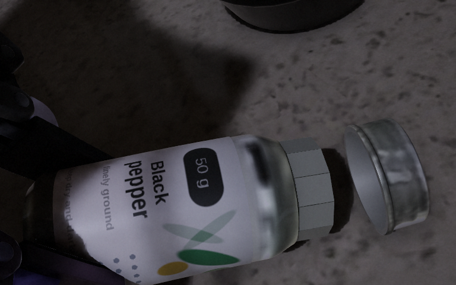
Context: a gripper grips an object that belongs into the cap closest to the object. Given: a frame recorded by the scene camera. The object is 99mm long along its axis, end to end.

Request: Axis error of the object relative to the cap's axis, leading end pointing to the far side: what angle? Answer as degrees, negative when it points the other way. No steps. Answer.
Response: 10

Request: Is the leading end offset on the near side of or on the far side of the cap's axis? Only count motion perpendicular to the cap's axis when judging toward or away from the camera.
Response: near side

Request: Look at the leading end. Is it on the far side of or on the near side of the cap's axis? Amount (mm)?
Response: near side, 4 mm

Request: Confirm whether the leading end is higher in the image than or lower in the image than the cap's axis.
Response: higher

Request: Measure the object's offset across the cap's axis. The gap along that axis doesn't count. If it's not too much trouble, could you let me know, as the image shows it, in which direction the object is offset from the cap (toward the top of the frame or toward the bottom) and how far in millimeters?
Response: Toward the top of the frame, 3 mm

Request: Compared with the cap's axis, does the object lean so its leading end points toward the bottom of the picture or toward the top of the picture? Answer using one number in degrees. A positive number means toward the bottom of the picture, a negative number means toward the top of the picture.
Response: 6

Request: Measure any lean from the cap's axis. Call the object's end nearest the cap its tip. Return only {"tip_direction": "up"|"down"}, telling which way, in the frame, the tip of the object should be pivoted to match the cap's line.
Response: {"tip_direction": "up"}
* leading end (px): (314, 185)
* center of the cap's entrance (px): (365, 179)
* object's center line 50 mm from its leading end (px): (179, 208)
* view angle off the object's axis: 72°
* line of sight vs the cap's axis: 76°
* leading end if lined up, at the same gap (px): (315, 194)
